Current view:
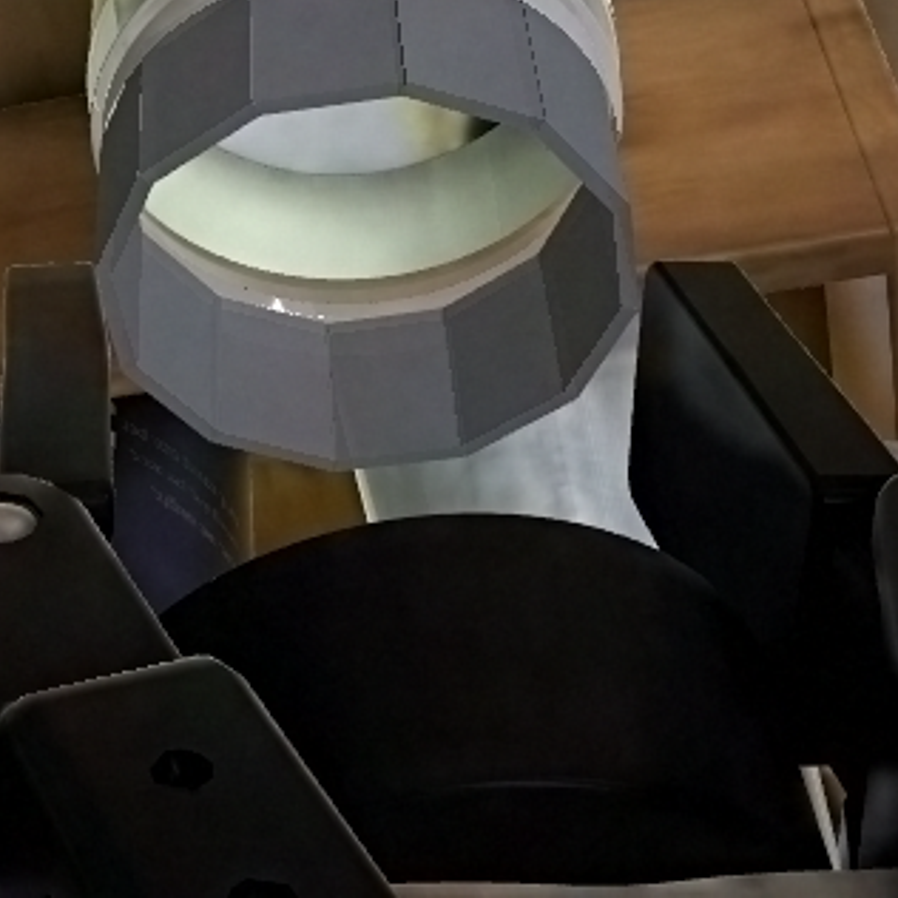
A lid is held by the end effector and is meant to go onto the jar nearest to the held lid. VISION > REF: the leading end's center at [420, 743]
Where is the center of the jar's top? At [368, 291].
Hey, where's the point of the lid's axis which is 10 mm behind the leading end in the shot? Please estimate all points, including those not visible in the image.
[444, 875]
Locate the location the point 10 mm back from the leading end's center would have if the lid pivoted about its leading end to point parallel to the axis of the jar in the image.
[433, 877]
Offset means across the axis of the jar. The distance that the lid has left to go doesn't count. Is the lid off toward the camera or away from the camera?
away from the camera
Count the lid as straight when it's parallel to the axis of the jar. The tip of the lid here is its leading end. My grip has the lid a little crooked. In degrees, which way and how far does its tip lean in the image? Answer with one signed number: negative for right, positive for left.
4.5°
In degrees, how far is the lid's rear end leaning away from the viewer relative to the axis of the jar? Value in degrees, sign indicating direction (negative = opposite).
-1.1
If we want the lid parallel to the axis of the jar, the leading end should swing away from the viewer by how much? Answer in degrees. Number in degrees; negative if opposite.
-1.1
